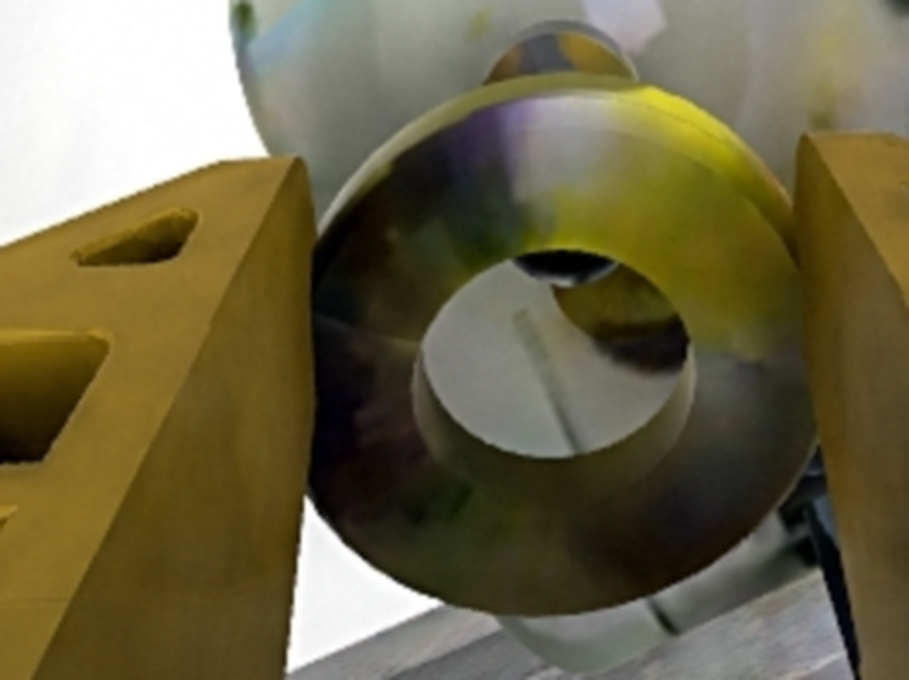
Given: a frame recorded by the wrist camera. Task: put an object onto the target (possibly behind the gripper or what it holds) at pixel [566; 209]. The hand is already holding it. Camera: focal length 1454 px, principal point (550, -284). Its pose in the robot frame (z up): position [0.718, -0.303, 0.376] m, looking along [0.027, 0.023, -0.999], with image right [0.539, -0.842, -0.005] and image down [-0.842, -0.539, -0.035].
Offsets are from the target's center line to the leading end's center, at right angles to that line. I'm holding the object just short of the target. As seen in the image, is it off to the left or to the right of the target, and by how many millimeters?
To the left, 1 mm
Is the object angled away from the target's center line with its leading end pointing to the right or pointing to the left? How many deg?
Left, 1°
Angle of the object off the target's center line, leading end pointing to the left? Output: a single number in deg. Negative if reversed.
1
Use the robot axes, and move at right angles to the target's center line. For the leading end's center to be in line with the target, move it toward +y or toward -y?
+y
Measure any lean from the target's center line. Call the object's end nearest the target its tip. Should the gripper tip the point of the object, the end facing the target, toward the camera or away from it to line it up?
Away from it
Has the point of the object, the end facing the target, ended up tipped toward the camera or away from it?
Toward the camera
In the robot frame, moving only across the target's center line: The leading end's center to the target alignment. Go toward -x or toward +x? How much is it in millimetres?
+x, 5 mm
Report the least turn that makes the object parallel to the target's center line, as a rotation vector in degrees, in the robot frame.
[-7, 9, 0]
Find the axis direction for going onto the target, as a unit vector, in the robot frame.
[0.00, 0.00, -1.00]
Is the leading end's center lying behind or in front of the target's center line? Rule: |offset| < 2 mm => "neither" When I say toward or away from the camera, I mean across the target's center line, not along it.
Behind
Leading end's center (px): (549, 330)
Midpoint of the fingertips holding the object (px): (554, 212)
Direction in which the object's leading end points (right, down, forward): [-0.01, -0.16, 0.99]
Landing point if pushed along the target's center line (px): (549, 283)
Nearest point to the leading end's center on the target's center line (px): (566, 249)
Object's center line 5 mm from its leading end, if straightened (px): (548, 361)
